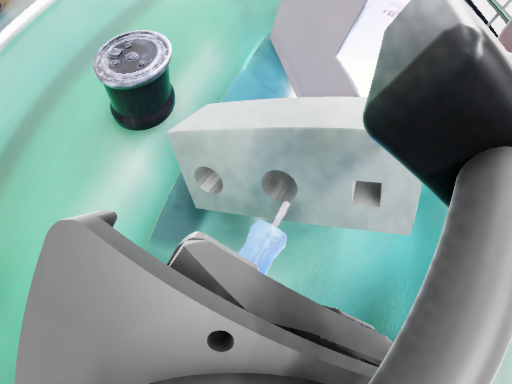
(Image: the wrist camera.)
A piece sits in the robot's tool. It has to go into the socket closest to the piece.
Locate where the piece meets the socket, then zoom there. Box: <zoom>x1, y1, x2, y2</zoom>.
<zoom>220, 150, 350, 280</zoom>
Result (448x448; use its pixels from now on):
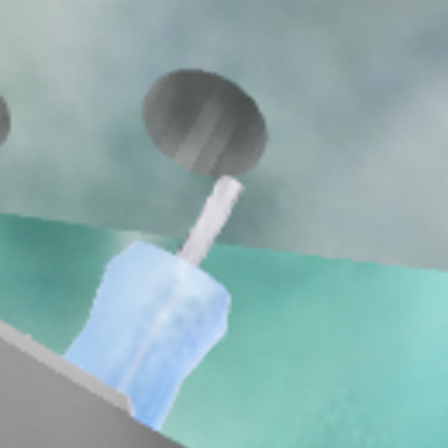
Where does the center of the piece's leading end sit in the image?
(232, 182)
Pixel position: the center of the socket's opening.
(203, 125)
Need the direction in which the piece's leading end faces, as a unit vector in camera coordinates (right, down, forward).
[0.50, -0.83, 0.25]
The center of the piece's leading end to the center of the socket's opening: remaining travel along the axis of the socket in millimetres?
6.4 mm
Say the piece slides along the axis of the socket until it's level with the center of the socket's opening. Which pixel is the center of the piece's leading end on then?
(244, 158)
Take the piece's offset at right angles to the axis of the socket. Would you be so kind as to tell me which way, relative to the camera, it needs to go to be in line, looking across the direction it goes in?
Toward the camera
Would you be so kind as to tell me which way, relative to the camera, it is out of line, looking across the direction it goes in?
Away from the camera
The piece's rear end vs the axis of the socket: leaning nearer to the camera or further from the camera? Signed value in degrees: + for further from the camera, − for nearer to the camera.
30
